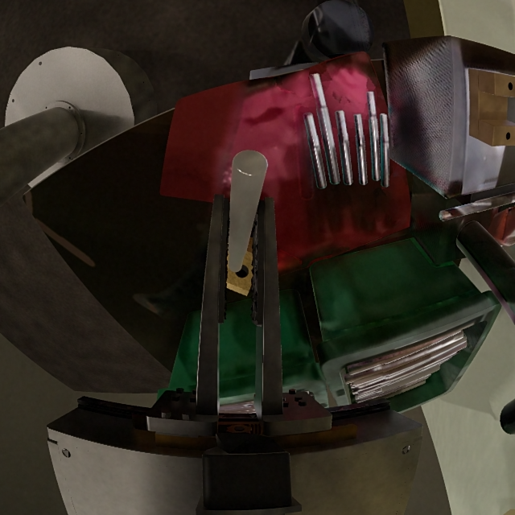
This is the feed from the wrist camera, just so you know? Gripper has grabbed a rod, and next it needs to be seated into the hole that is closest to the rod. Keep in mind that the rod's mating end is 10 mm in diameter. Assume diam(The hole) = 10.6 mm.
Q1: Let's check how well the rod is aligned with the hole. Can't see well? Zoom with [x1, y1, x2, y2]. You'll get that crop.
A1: [190, 230, 290, 330]
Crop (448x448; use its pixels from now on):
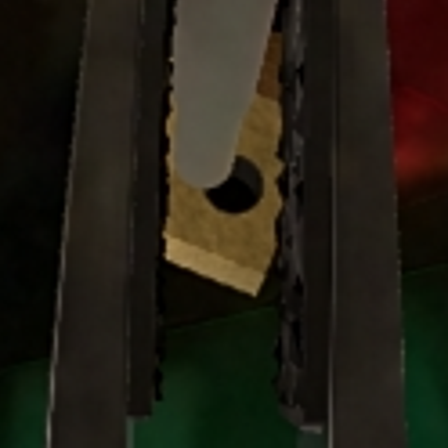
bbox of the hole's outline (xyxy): [205, 157, 261, 212]
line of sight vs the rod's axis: 16°

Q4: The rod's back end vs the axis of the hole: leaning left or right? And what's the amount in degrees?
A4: 0°
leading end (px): (203, 161)

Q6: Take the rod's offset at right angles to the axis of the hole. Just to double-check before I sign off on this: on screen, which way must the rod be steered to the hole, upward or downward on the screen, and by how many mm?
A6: Upward, 2 mm

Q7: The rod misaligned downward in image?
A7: Yes

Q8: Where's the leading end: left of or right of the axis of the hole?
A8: left

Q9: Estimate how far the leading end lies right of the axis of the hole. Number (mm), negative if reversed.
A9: -6
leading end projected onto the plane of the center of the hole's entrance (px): (198, 194)

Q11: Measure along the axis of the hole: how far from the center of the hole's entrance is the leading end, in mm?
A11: Can't tell exactly from this far: probably 11 to 34 mm. A closer look would settle it.
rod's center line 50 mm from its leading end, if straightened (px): (217, 54)
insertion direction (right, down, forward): [-0.12, 0.31, 0.95]
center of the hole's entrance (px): (233, 184)
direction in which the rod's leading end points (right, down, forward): [-0.12, 0.30, 0.95]
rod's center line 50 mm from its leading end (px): (217, 55)
